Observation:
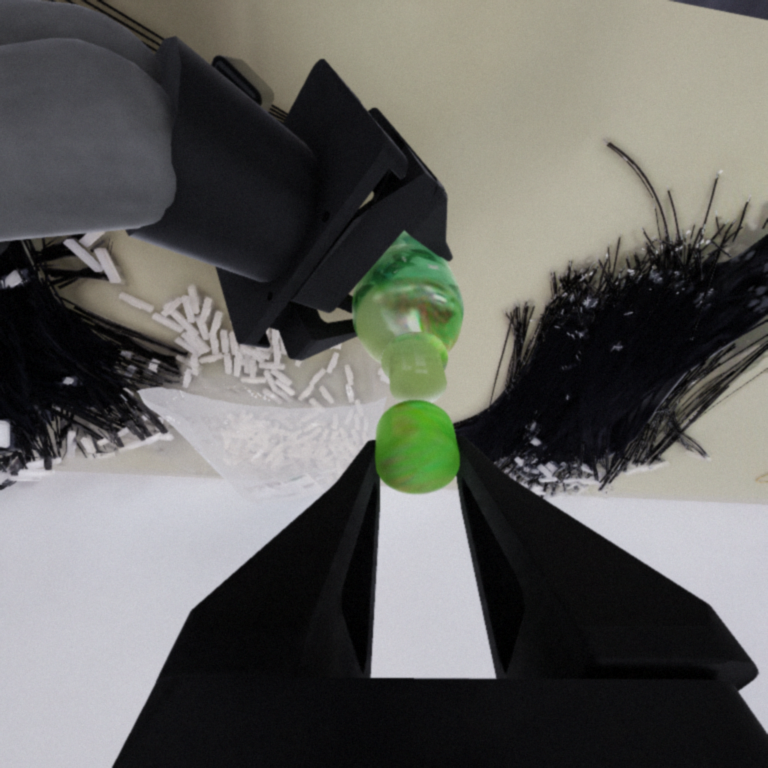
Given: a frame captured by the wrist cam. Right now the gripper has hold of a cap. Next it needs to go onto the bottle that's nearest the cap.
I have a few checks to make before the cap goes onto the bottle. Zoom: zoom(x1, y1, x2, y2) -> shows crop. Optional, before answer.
zoom(350, 300, 530, 480)
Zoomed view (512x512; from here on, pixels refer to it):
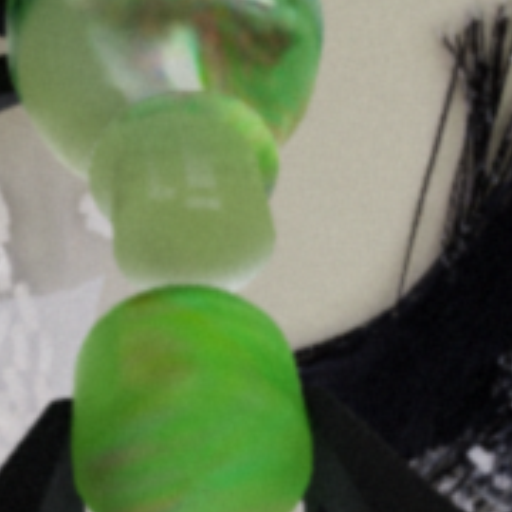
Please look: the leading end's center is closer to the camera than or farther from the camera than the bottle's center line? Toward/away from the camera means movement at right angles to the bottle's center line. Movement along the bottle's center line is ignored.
Farther
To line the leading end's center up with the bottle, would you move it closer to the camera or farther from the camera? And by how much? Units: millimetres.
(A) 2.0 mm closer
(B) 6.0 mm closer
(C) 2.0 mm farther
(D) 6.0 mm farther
B
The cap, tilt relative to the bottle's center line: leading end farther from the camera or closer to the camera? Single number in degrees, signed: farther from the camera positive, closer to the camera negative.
+11.9
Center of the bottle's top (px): [194, 246]
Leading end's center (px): [183, 373]
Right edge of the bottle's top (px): [276, 236]
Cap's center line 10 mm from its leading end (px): [187, 422]
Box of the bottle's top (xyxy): [113, 181, 275, 302]
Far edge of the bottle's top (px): [200, 302]
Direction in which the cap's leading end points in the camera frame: [0.03, -0.50, 0.87]
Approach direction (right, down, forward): [-0.01, -0.67, 0.75]
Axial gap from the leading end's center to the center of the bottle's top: 18.9 mm
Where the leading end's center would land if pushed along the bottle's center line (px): [172, 277]
